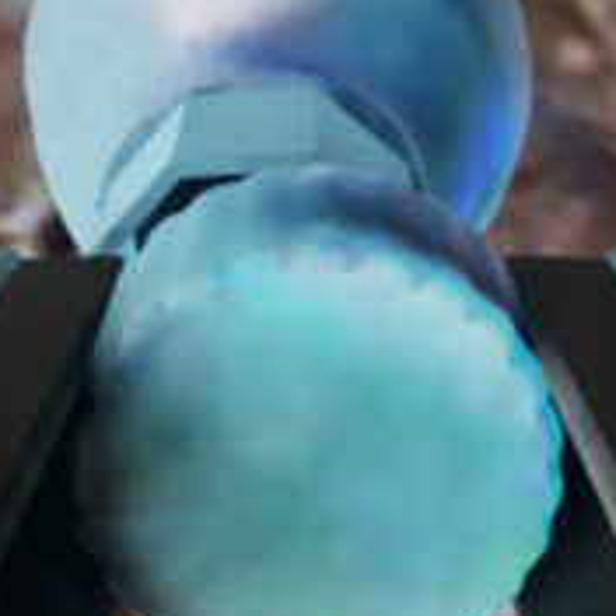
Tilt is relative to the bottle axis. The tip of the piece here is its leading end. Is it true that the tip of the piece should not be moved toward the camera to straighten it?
No
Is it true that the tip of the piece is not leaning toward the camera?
Yes
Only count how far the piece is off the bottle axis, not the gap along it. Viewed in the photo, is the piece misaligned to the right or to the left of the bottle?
Right
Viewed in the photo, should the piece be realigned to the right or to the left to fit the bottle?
Left
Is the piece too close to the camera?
No.
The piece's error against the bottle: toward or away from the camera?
Away
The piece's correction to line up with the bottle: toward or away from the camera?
Toward
